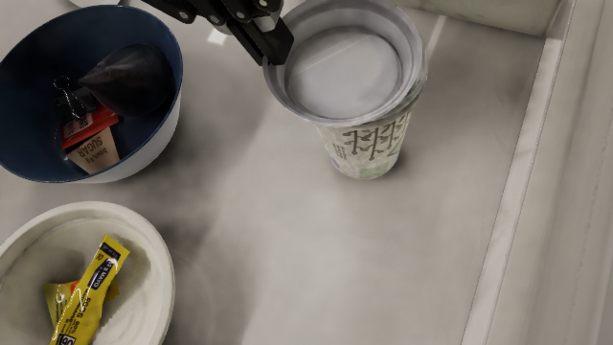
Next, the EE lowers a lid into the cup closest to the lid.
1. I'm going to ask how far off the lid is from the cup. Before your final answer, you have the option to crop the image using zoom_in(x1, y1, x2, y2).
zoom_in(170, 0, 490, 320)
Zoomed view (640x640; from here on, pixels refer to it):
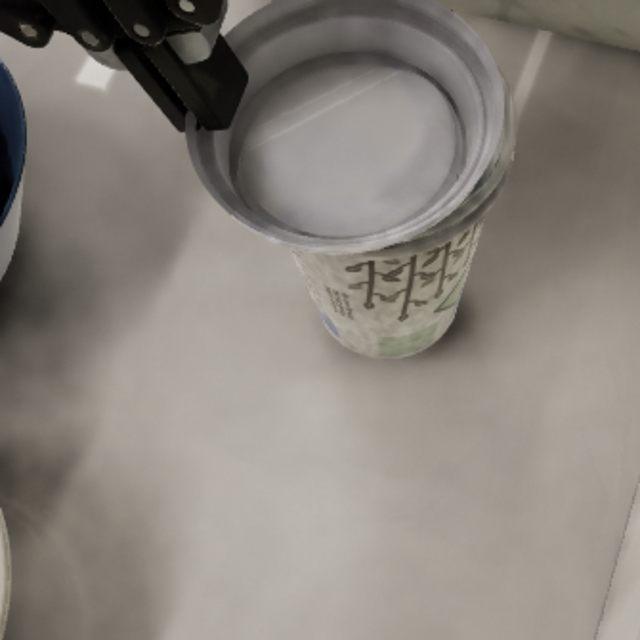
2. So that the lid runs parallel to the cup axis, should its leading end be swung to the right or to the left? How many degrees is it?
0°
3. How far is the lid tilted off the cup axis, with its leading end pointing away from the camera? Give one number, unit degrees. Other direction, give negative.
1
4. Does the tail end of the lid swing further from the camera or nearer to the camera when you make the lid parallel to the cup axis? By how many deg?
Further, 1°
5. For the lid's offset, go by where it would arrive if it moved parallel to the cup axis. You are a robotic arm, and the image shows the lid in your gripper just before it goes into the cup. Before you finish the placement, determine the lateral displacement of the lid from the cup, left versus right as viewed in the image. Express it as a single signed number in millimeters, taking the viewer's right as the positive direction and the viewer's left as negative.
-9.7 mm
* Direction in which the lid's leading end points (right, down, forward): [0.13, 0.40, 0.91]
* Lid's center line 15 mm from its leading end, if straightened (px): [342, 117]
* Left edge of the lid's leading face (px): [227, 161]
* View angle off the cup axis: 37°
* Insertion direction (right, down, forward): [0.14, 0.41, 0.90]
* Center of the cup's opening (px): [374, 120]
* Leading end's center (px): [346, 148]
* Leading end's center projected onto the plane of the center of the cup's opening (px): [348, 169]
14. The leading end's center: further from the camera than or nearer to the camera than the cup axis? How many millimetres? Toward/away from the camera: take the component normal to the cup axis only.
Nearer, 17.6 mm
